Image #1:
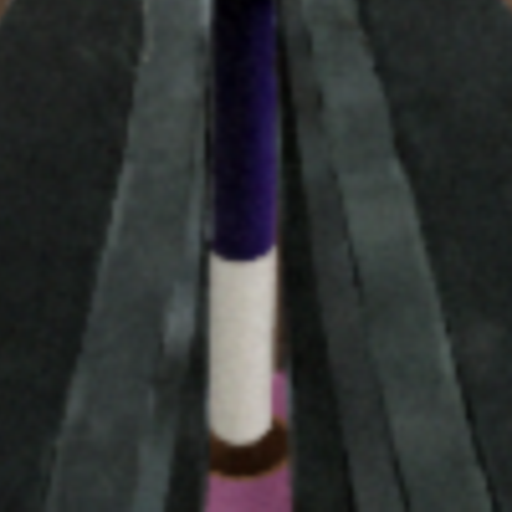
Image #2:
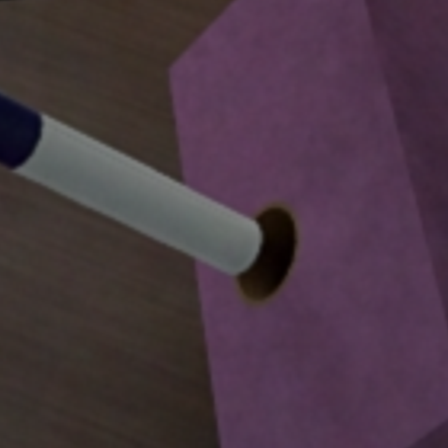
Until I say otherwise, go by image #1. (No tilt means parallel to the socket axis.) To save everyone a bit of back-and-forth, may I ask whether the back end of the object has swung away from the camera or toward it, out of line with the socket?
Toward
